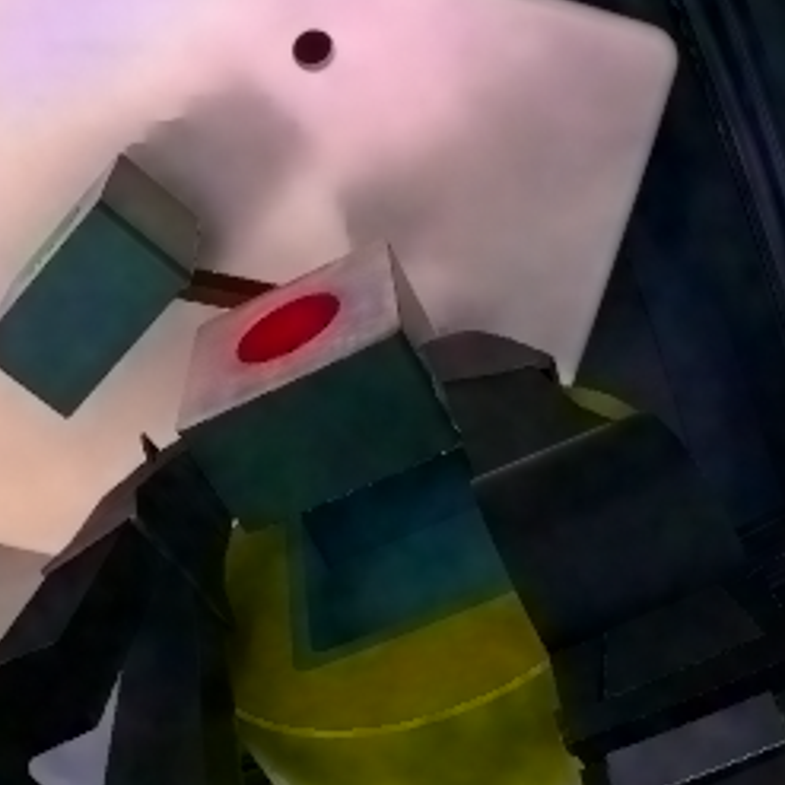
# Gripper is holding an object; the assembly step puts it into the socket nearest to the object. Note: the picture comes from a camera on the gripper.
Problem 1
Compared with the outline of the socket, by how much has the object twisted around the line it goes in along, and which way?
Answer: Clockwise, 3.9°.
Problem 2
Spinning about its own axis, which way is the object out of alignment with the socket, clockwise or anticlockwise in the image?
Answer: It's out clockwise.
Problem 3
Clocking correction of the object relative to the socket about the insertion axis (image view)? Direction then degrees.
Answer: CCW 3.9 deg
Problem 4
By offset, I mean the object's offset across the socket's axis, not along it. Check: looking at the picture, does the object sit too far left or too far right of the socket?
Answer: Too far left
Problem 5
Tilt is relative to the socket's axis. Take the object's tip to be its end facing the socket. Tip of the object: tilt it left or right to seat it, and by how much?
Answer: Left by 3.5°
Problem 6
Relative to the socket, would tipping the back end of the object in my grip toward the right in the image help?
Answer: Yes
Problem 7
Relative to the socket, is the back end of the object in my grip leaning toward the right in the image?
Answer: No
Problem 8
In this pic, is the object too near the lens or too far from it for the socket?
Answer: Too far
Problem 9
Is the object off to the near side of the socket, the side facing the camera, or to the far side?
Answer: far
